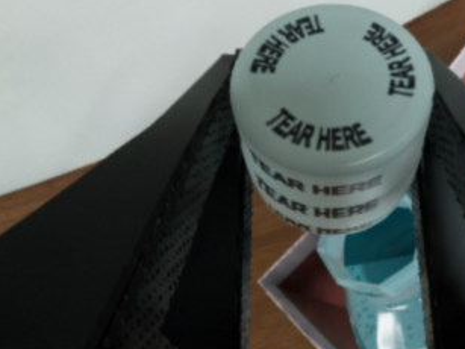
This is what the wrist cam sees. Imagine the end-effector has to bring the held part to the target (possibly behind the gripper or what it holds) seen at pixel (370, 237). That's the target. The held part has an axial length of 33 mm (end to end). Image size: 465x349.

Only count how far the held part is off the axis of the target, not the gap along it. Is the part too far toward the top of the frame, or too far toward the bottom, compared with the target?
Too far toward the top
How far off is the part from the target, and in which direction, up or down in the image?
10 mm up
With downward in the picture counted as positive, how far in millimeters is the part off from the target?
-10 mm
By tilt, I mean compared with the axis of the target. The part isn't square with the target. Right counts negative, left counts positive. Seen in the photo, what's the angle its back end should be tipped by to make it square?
22°
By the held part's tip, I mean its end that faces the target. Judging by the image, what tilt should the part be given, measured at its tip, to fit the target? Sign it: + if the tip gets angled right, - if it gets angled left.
22°
